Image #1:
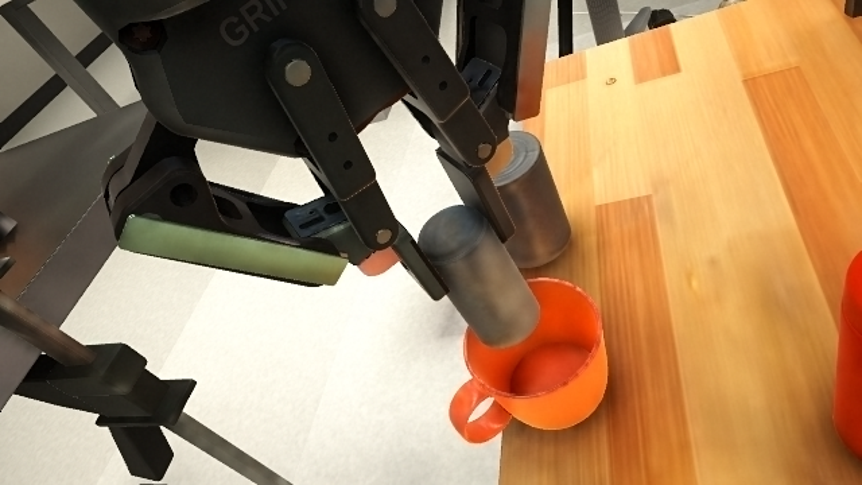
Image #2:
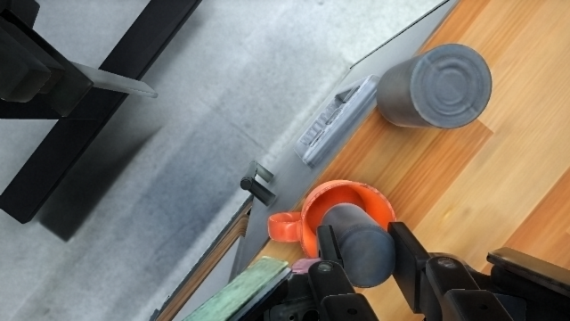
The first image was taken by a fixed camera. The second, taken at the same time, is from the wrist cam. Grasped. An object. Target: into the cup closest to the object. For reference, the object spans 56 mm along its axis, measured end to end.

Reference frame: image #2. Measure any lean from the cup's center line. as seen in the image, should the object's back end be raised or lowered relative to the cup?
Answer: it should be lowered.
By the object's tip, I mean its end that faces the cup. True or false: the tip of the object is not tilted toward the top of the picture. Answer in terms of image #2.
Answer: True
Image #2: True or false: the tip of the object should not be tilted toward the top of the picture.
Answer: False
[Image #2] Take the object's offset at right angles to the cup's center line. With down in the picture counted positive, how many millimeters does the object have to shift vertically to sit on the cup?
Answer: 4.6 mm
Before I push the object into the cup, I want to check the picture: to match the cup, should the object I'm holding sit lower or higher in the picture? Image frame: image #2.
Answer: lower
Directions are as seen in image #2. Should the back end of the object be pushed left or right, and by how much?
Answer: Right, 3°
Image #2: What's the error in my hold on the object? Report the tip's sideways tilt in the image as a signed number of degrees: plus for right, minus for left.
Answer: 3°
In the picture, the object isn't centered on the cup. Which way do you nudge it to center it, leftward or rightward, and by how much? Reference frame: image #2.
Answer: Rightward, 4.0 mm
